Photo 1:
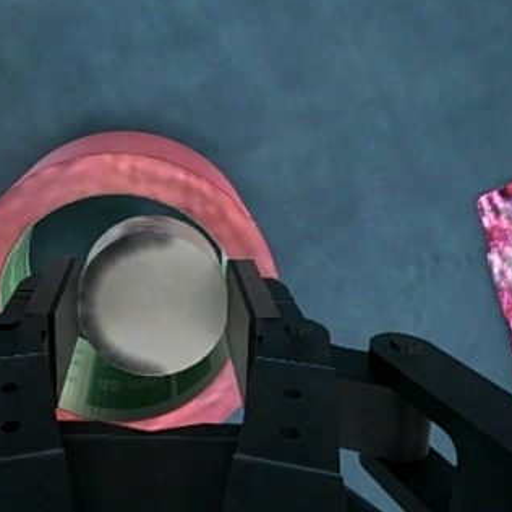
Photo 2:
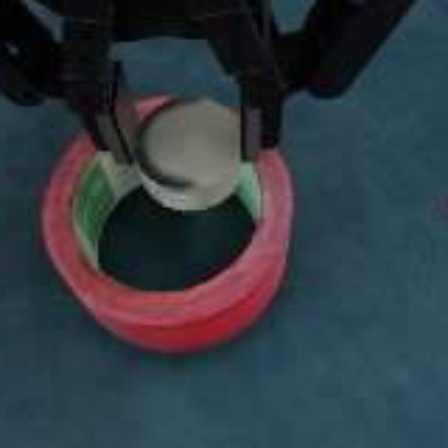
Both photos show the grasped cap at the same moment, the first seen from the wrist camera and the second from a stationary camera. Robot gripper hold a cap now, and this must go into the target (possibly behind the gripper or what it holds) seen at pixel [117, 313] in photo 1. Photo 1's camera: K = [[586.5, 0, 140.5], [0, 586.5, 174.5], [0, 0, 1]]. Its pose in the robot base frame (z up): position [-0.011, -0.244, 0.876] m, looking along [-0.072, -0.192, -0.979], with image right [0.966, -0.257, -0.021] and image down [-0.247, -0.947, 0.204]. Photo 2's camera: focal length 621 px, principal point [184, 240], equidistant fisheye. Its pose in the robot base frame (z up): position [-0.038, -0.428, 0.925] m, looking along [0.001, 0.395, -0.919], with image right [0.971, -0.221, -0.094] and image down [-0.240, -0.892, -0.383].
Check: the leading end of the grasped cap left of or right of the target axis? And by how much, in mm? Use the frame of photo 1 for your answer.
right, 10 mm

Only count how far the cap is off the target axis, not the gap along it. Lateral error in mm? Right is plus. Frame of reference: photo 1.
10 mm

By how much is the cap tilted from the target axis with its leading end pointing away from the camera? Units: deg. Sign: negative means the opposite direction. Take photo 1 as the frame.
0.8

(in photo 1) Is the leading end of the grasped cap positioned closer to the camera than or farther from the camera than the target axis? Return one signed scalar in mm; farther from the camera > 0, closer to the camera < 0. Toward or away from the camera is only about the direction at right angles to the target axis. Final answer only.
-13
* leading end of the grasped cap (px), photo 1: [152, 281]
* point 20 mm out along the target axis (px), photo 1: [112, 345]
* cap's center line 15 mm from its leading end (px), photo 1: [152, 301]
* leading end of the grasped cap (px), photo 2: [191, 165]
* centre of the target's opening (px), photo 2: [164, 199]
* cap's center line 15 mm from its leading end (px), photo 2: [188, 144]
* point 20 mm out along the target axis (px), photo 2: [157, 175]
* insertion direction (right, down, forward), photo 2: [0.09, 0.38, 0.92]
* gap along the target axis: 5 mm
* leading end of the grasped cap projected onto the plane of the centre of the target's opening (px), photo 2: [192, 171]
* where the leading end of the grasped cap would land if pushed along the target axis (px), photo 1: [152, 275]
